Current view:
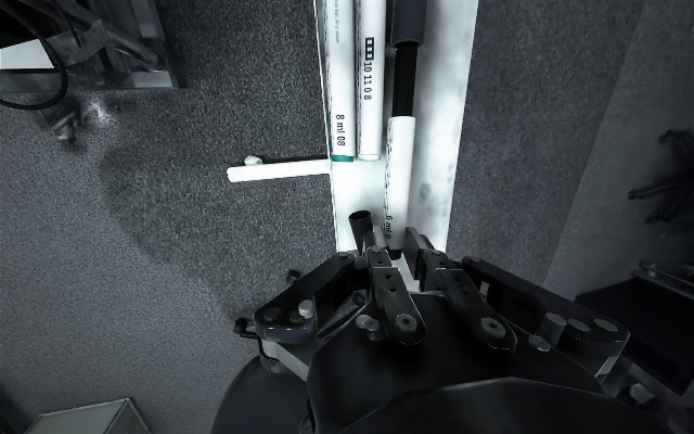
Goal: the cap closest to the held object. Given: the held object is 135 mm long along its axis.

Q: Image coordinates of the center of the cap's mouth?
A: [406, 44]

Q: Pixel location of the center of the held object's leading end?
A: [406, 51]

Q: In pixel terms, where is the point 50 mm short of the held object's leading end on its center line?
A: [400, 137]

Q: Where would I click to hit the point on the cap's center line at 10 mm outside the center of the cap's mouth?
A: [404, 63]

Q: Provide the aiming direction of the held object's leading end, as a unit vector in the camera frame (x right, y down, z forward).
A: [0.02, -0.97, -0.24]

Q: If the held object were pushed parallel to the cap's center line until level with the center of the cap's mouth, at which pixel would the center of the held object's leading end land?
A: [407, 42]

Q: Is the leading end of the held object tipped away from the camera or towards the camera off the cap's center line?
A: away

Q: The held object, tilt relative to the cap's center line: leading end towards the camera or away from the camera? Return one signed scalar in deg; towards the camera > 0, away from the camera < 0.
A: -8

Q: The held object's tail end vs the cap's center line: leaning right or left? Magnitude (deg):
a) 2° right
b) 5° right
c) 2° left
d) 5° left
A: a

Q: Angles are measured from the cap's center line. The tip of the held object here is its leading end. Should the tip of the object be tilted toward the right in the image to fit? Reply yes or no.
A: yes

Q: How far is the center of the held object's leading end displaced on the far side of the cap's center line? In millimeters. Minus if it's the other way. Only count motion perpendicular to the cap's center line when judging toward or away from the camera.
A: -2.5

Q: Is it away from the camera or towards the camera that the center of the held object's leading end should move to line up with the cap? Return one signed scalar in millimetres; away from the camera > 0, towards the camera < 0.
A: 2.5
